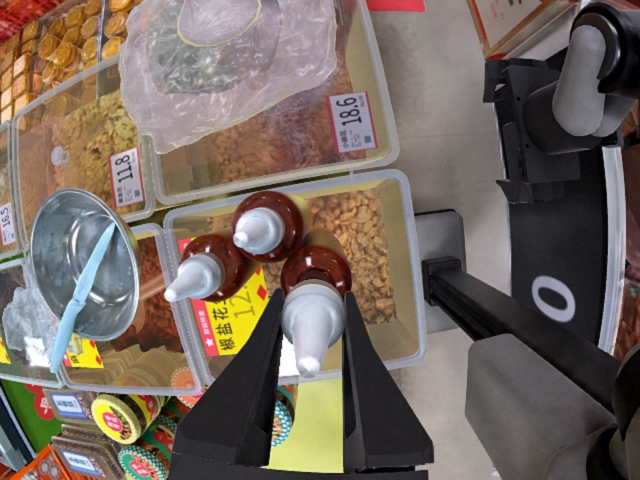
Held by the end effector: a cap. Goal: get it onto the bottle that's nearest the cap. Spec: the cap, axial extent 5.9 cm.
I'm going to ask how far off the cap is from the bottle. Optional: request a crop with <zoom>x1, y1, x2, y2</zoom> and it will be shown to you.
<zoom>240, 220, 400, 380</zoom>
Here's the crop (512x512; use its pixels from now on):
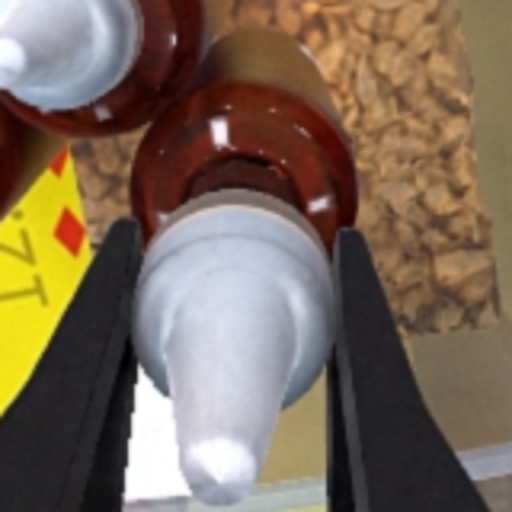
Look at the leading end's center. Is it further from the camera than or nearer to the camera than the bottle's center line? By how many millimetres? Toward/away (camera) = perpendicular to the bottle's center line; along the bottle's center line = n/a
5 mm nearer
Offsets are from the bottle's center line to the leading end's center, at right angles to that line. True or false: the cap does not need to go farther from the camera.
False
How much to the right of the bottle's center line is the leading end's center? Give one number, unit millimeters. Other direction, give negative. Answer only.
1
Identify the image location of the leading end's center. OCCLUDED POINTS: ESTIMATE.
(236, 279)
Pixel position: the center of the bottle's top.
(237, 239)
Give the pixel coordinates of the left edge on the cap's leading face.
(142, 266)
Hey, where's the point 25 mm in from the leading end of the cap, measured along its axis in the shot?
(231, 345)
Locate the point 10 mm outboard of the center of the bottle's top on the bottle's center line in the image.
(235, 255)
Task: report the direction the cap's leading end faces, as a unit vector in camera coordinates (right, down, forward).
[0.01, -0.13, 0.99]
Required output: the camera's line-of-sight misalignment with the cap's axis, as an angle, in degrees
20
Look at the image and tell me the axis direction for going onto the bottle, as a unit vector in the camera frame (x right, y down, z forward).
[0.02, -0.12, 0.99]
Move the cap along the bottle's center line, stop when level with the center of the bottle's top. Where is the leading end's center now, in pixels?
(245, 212)
